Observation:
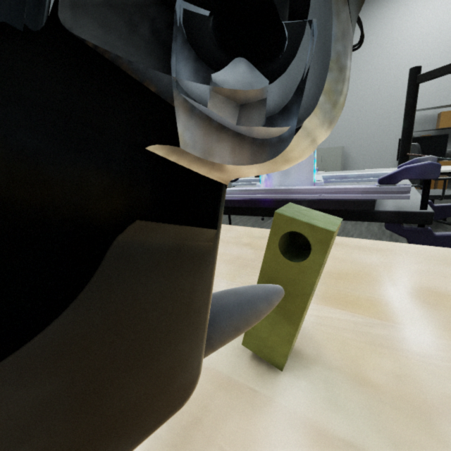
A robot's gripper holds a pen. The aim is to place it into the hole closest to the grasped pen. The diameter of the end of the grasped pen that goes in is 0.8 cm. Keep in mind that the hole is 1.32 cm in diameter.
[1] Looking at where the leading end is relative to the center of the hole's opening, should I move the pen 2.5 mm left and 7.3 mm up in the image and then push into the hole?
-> Not yet. Swing the pen's back end 20° down in the image, pivoting on its leading end. Then make that move, and slide it straight in.
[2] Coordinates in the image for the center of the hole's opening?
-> (294, 247)
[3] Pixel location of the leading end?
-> (278, 291)
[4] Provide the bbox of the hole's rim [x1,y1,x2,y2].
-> [278, 231, 311, 262]
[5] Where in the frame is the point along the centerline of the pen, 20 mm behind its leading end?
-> (252, 303)
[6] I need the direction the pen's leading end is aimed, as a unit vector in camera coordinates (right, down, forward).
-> [0.53, 0.08, 0.84]
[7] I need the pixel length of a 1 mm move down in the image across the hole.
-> 2.3
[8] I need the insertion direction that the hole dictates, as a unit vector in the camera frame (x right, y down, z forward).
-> [0.55, -0.26, 0.79]
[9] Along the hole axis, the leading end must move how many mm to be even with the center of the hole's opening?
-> 22.0 mm
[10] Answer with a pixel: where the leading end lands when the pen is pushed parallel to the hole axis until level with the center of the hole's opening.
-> (298, 264)
